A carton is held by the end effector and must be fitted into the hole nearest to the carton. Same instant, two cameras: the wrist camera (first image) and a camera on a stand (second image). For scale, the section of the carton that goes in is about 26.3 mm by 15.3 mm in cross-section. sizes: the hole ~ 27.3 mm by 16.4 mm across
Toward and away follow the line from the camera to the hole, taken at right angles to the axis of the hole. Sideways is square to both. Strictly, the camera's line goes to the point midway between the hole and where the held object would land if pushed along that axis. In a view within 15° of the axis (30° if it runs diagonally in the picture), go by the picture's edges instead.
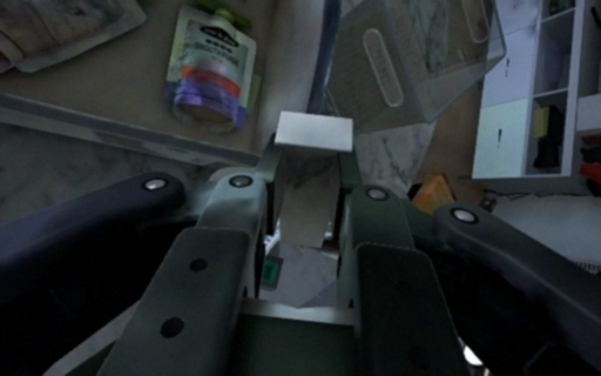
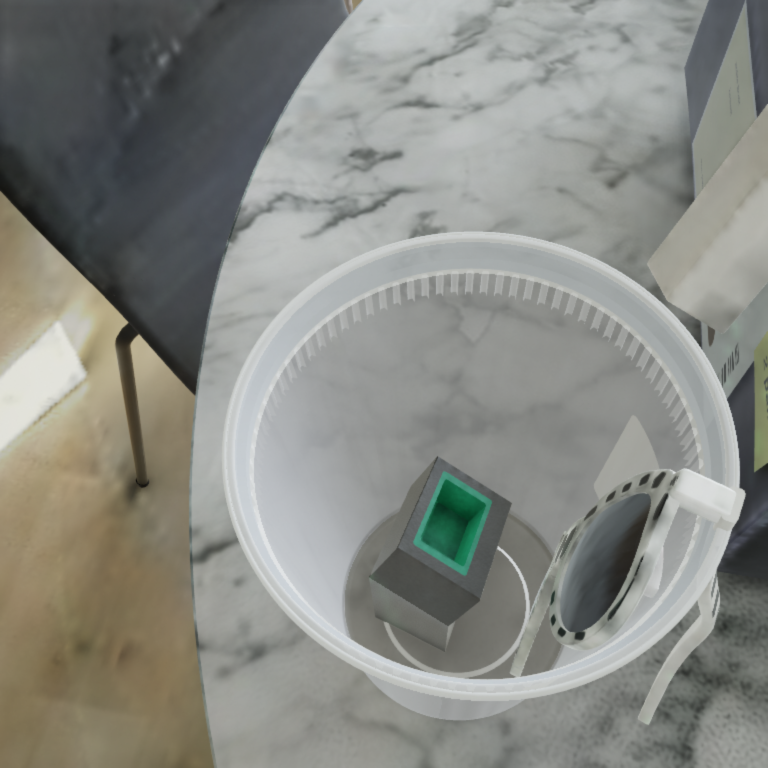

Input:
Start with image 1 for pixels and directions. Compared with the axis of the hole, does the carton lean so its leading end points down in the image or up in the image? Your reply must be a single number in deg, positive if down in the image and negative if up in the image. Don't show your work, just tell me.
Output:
3

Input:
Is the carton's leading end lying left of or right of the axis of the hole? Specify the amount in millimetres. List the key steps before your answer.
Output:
Leading end at (301, 234), hole at (260, 268)
Gap along the axis ≈ 110.5 mm
Pushed straight in, it lands at (260, 268)
Its miss has a component of 0.4 px left
Scale that way ≈ 1.0 px/mm
Offset = 0.4 / 1.0 = 0.4 mm
Final answer: left, 0.4 mm

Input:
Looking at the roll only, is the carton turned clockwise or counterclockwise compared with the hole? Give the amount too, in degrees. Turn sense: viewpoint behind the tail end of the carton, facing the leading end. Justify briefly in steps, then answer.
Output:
Across its leading end, its midline runs from (281, 232) to (321, 237)
Matched to the hole, that would run from (282, 230) to (321, 238)
So it's rolled about 5° counterclockwise
Final answer: counterclockwise, 5°

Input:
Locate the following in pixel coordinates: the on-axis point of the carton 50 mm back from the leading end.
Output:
(306, 195)

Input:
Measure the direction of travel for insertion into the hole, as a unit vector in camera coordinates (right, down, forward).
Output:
[-0.37, 0.44, 0.82]

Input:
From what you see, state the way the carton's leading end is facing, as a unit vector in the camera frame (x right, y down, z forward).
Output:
[-0.04, 0.53, 0.85]

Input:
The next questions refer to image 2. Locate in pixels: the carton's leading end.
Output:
(682, 297)

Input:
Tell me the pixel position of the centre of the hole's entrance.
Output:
(454, 521)

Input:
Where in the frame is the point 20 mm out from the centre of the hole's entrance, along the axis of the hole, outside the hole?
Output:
(485, 491)

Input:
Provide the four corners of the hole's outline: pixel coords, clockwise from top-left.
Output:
(445, 478), (486, 504), (463, 567), (419, 539)

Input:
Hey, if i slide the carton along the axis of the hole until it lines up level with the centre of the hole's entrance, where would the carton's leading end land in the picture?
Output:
(455, 520)

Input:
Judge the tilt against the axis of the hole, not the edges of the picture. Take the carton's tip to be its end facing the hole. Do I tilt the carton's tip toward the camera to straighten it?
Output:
No.

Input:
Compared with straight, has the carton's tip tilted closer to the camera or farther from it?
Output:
Closer to the camera.
